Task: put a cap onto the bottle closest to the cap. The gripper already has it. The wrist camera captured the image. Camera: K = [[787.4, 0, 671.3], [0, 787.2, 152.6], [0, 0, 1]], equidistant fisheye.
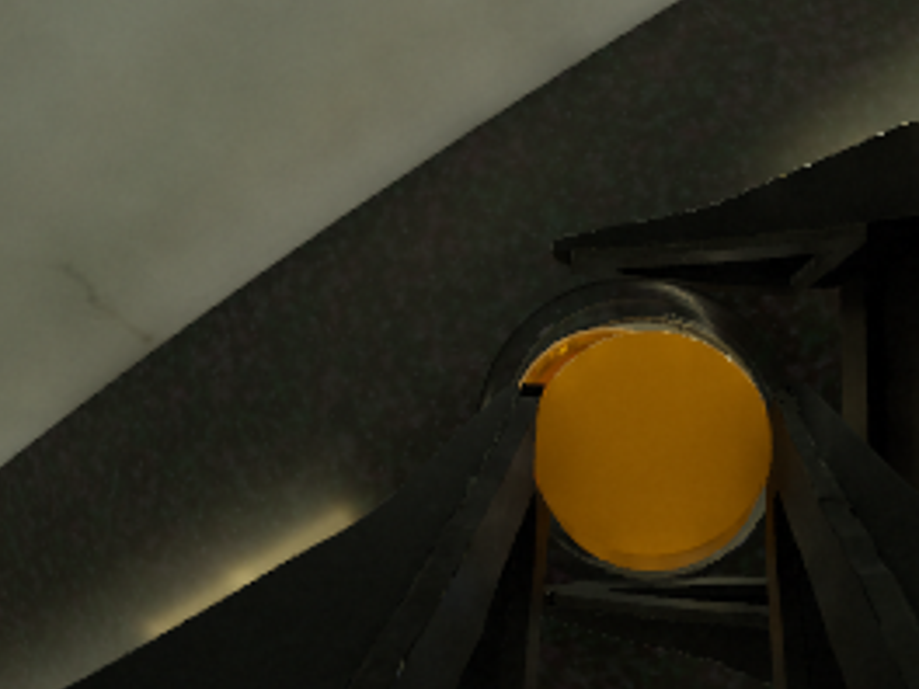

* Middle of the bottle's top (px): (602, 425)
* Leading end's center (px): (652, 463)
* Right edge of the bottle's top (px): (693, 425)
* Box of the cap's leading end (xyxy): [541, 361, 762, 571]
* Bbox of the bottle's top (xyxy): [514, 338, 692, 513]
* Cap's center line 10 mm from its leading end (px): (651, 444)
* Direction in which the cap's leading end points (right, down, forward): [-0.01, 0.58, 0.81]
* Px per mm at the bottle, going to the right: 7.2
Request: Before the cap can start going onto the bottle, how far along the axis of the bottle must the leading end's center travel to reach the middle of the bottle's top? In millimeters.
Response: Hard to tell when looking along the axis: probably 0 to 10 mm. A look from the side would help.
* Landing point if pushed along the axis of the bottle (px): (653, 462)
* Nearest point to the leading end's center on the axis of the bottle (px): (598, 424)
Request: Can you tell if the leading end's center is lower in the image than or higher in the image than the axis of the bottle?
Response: Lower
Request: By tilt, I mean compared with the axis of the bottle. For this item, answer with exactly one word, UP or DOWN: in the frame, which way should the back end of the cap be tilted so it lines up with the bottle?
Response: DOWN
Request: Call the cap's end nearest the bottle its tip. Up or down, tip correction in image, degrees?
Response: Up 14°
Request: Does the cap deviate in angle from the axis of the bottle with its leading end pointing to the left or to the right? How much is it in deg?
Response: Left, 1°
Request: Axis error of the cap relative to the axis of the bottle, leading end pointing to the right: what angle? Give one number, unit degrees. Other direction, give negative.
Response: -1
